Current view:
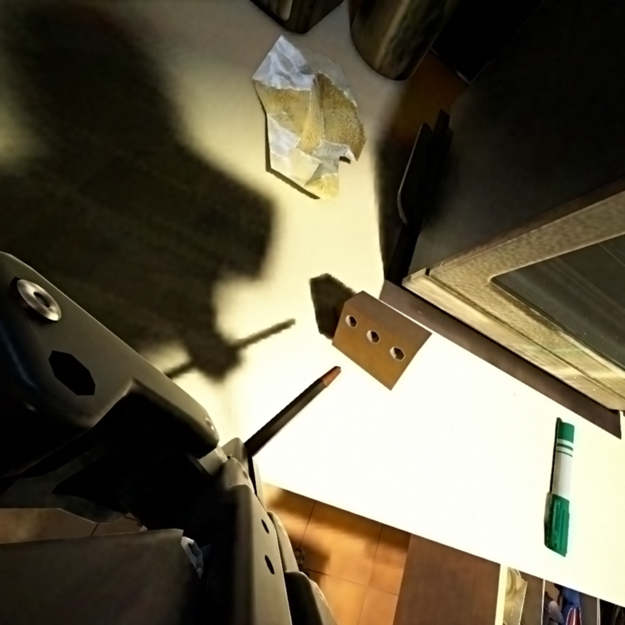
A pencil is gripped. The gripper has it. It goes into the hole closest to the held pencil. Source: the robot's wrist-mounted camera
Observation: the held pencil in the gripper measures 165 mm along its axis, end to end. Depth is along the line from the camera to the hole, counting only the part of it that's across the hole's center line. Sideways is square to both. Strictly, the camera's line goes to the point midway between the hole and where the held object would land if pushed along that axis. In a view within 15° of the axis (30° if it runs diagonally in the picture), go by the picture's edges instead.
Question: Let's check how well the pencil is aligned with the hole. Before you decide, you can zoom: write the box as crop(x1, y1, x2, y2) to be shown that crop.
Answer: crop(300, 300, 400, 400)
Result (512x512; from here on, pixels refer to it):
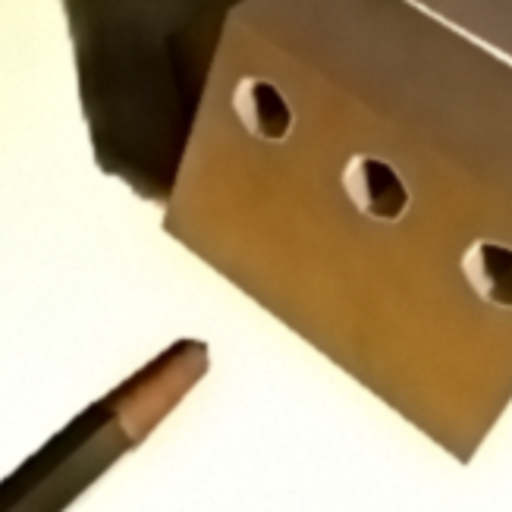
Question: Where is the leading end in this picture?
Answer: [208, 342]
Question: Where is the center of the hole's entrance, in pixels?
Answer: [375, 188]
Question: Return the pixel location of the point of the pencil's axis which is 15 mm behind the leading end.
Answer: [127, 415]
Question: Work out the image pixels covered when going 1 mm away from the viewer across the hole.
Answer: 5.3
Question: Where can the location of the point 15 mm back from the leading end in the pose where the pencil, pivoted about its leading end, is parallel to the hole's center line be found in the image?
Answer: [128, 414]
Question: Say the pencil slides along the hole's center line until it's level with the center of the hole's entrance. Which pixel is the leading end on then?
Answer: [360, 203]
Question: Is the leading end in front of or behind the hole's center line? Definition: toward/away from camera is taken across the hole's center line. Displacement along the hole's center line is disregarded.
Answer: Behind
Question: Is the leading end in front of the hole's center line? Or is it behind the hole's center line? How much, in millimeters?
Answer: 4.1 mm behind
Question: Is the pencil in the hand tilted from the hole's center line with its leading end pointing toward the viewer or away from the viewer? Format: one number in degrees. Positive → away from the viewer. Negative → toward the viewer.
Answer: -1
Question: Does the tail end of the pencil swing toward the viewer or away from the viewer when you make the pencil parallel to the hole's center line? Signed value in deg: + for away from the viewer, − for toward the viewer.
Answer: -1
